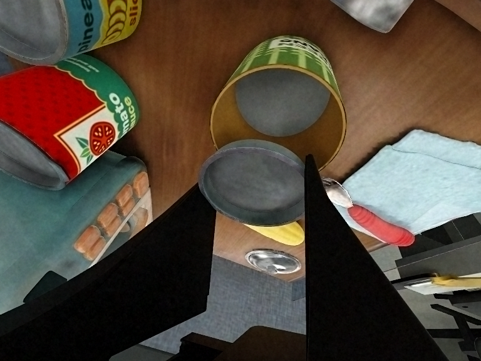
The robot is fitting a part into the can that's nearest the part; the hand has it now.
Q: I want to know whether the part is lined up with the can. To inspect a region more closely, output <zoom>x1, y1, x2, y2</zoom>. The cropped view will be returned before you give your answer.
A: <zoom>100, 30, 390, 320</zoom>
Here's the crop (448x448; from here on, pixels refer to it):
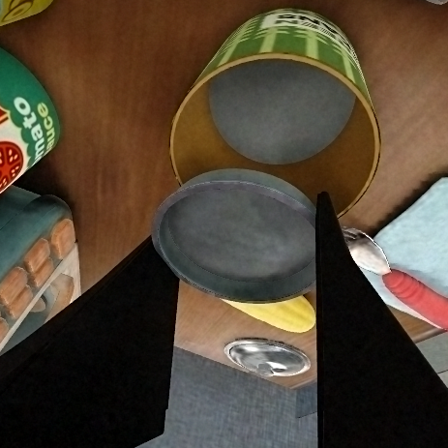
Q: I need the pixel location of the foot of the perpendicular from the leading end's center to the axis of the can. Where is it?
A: (265, 172)
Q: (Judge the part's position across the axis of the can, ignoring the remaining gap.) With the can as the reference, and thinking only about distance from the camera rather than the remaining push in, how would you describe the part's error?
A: Further from the camera than the target
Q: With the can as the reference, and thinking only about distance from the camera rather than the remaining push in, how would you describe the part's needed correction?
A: Closer to the camera
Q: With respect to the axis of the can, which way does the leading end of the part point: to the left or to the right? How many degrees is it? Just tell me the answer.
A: 0°
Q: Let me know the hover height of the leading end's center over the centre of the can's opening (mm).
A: 2.8 mm
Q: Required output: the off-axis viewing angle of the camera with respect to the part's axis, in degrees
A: 47°
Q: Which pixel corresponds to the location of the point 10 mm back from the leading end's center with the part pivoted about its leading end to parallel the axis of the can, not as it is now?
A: (237, 253)
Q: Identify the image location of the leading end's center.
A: (241, 233)
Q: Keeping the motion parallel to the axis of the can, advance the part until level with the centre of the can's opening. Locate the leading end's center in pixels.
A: (242, 228)
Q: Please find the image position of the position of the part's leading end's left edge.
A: (167, 219)
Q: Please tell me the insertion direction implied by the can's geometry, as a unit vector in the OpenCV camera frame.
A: [0.21, -0.71, 0.67]
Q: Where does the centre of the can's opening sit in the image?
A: (265, 167)
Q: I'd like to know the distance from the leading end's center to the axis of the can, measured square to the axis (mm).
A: 29.3 mm
